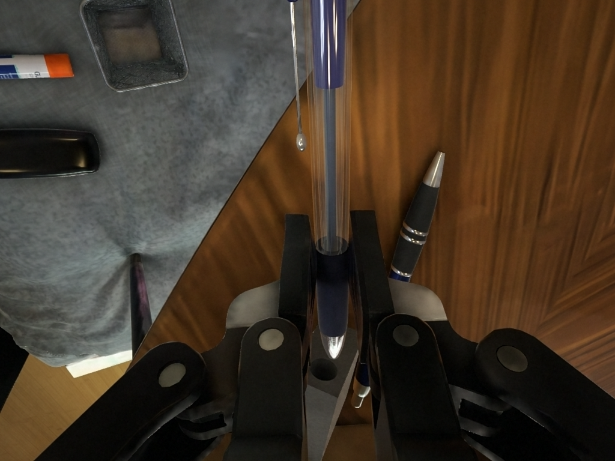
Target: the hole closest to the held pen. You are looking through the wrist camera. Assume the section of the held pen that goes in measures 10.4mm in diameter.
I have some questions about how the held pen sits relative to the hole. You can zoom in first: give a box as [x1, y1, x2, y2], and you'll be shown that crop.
[300, 260, 460, 420]
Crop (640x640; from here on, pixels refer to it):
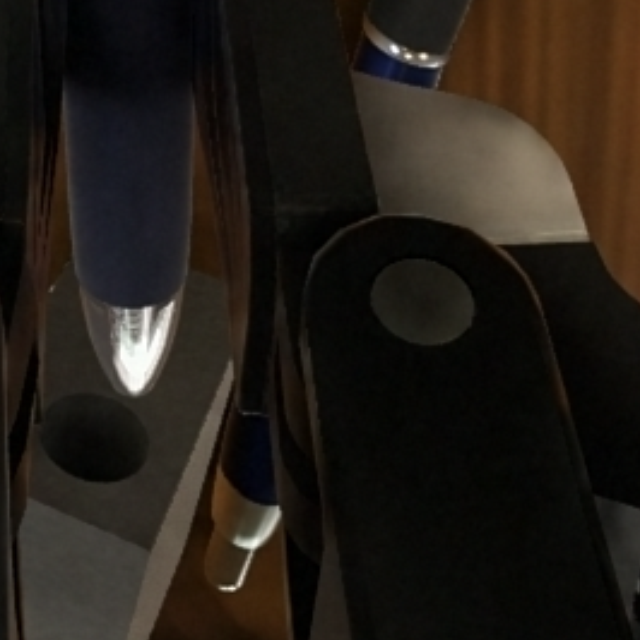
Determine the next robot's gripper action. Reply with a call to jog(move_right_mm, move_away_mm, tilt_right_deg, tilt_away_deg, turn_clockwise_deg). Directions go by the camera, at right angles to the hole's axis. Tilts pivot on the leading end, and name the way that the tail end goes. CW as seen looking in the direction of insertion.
jog(-2.3, 2.2, 8, 12, 0)
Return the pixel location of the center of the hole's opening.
[94, 436]
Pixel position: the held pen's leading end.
[132, 379]
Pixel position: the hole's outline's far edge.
[104, 395]
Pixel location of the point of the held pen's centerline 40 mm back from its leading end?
[128, 87]
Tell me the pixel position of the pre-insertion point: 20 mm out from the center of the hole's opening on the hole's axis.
[128, 290]
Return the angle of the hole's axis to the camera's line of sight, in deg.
42°
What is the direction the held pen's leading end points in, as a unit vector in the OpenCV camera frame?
[0.05, 0.77, 0.63]
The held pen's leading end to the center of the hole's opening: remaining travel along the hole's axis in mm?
11 mm
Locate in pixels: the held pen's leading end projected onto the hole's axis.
[113, 356]
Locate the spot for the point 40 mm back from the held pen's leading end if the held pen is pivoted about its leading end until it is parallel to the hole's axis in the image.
[216, 37]
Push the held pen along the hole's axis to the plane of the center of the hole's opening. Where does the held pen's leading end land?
[112, 460]
